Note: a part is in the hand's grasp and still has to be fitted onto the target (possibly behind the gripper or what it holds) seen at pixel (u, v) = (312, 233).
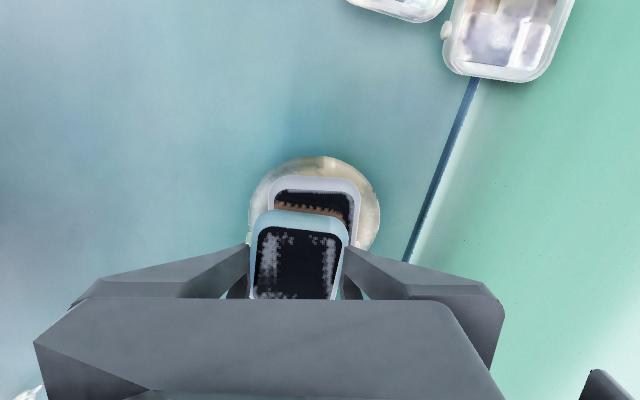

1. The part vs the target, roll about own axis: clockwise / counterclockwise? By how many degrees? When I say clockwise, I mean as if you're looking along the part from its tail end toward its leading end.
clockwise, 6°

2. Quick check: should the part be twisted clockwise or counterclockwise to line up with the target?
counterclockwise

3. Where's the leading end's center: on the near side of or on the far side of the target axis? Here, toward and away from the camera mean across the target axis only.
far side

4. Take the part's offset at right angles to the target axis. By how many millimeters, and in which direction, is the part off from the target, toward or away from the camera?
10.3 mm away from the camera

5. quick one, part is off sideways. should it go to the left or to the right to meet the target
to the right

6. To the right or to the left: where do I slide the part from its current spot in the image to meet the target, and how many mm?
To the right, 6.2 mm

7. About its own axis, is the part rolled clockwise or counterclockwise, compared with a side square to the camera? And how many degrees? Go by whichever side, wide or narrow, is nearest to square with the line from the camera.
clockwise, 5°

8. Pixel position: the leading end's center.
(296, 256)

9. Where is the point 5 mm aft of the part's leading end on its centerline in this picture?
(296, 264)

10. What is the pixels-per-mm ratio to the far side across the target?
2.1

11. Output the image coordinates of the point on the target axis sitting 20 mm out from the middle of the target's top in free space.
(312, 263)

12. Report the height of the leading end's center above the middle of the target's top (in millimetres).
1.7 mm

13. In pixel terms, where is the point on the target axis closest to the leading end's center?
(312, 236)

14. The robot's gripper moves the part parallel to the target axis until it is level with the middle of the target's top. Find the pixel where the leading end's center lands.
(296, 254)
